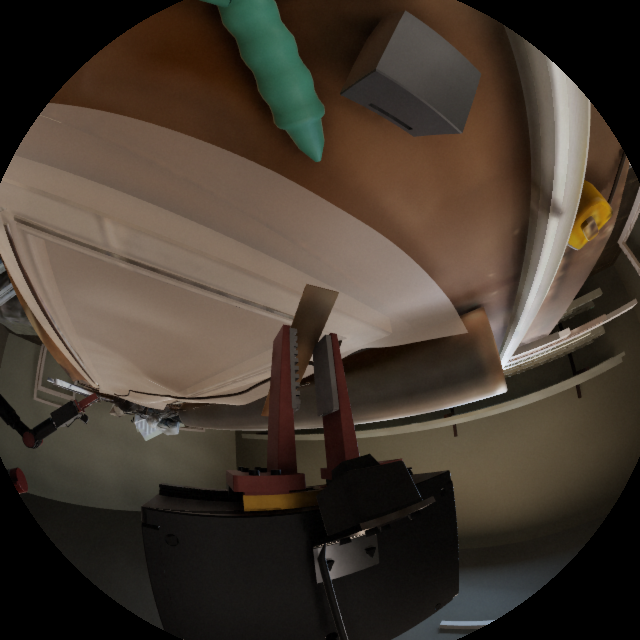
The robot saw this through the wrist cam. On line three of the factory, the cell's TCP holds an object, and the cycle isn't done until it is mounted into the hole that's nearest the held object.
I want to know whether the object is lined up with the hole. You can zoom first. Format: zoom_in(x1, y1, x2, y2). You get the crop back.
zoom_in(120, 20, 490, 390)
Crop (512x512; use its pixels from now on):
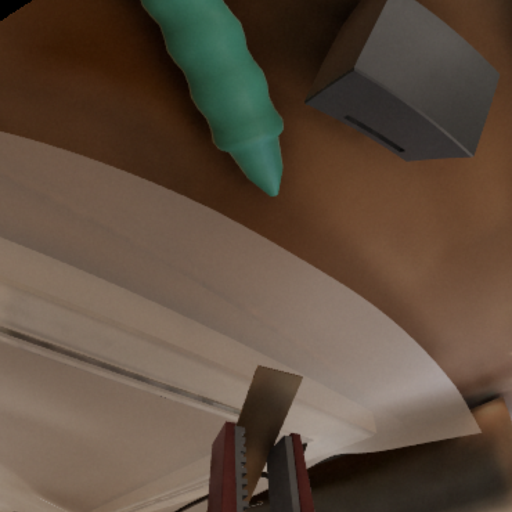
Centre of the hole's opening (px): [375, 133]
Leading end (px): [280, 371]
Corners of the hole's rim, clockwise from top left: [342, 117], [348, 115], [406, 151], [399, 152]
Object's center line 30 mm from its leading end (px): [254, 437]
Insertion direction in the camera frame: [0.34, -0.83, -0.44]
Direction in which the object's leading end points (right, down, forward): [0.35, -0.83, -0.43]

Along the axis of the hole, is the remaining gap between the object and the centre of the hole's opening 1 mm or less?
No
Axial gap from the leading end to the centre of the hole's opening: 83.6 mm
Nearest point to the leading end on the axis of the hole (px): [272, 390]
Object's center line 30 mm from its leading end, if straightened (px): [255, 437]
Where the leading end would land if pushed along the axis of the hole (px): [367, 155]

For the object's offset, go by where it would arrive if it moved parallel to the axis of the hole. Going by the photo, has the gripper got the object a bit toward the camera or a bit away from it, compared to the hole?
A bit away from the camera, 19.7 mm.

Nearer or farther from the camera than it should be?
farther

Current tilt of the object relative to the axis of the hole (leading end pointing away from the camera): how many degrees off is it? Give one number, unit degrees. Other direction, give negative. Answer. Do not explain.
1
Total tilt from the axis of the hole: 1°
